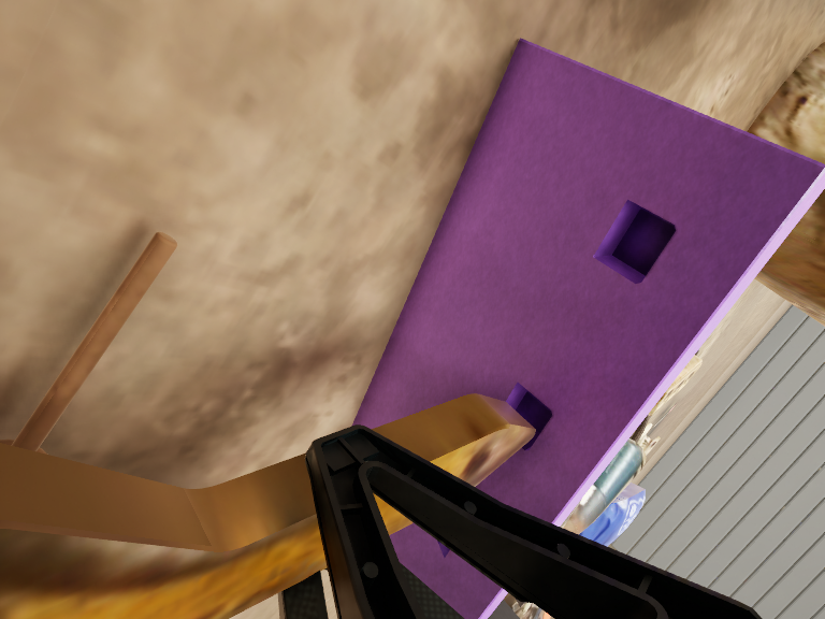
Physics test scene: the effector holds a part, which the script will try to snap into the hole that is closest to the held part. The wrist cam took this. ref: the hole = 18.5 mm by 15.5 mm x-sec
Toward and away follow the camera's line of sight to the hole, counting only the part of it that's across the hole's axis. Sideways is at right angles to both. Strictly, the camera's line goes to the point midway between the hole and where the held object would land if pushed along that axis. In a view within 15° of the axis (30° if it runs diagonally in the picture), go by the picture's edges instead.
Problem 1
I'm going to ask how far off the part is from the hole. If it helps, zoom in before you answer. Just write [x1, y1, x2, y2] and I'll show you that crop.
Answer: [410, 320, 640, 550]
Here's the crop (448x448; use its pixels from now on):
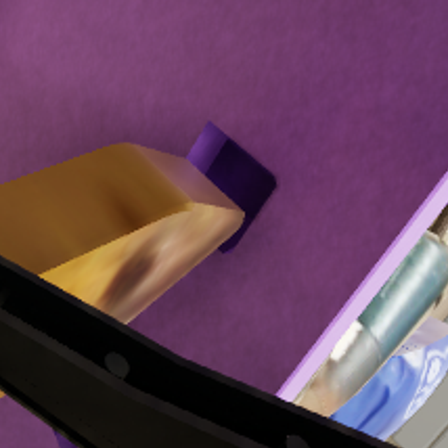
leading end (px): (216, 191)
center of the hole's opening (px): (218, 189)
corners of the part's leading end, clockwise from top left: (191, 156), (251, 211), (242, 227), (183, 172)
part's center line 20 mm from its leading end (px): (139, 227)
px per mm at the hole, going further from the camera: 4.8
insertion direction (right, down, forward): [0.67, -0.12, 0.74]
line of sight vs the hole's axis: 35 deg
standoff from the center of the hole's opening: 4.5 mm
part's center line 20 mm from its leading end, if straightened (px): (149, 227)
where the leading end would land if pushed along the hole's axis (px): (230, 184)

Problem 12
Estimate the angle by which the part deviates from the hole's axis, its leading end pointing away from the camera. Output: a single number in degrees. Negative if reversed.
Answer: -5

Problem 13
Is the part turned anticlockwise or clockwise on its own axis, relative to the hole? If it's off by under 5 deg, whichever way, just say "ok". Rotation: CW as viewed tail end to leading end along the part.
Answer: ok

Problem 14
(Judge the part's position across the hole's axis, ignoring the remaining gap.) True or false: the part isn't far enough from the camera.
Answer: True

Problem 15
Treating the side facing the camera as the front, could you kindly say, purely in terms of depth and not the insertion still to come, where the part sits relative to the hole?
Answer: In front of it
